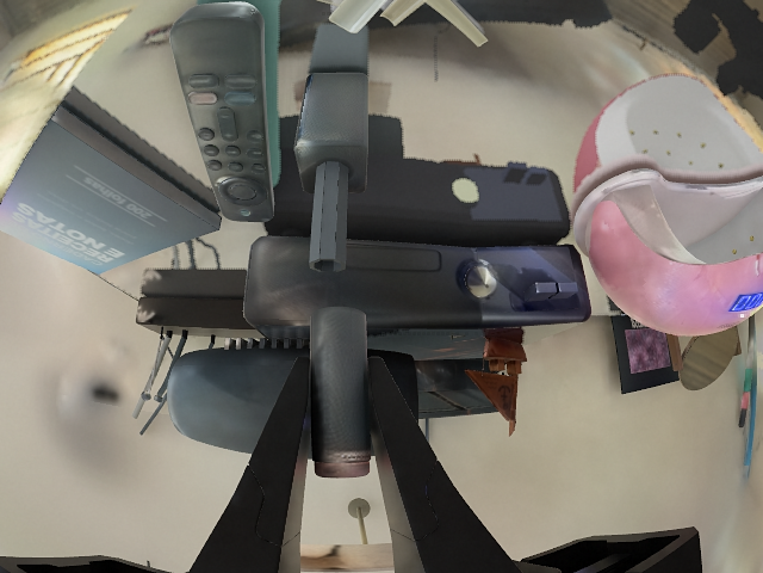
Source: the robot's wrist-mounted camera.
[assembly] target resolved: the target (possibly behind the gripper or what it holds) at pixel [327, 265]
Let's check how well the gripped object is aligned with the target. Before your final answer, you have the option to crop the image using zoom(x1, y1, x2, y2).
zoom(190, 240, 500, 550)
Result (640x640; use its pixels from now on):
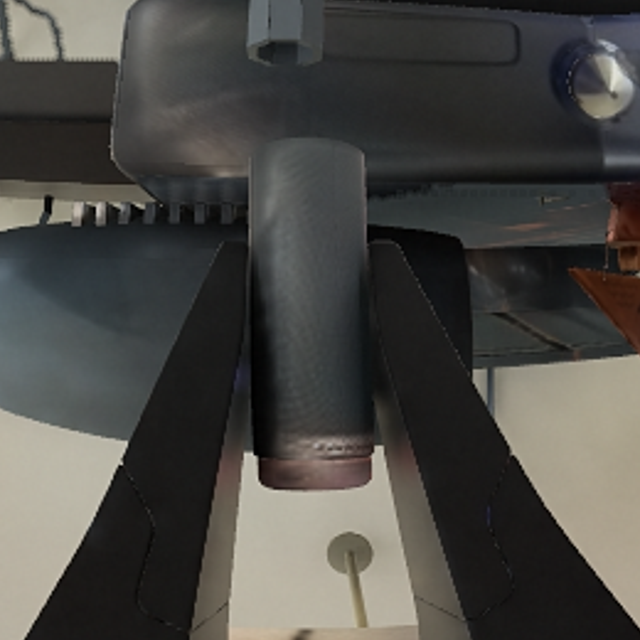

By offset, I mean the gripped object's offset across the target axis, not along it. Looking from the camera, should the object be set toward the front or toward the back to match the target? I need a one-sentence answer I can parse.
It should be set toward the back.

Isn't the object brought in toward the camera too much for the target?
Yes

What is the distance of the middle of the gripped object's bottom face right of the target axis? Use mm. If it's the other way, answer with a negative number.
3.8

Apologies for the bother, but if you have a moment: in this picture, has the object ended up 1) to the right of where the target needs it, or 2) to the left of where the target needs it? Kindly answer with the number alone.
1

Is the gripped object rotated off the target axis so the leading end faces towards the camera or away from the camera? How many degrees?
8 deg away

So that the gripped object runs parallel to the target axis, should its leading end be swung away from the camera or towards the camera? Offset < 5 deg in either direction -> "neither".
Towards

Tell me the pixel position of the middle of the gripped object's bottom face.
[307, 159]

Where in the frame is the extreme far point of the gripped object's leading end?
[305, 179]

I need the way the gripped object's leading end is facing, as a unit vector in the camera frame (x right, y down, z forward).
[-0.06, -0.90, 0.44]

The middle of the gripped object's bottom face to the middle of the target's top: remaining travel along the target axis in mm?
18.4 mm

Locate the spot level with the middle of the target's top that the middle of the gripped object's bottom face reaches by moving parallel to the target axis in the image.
[309, 45]
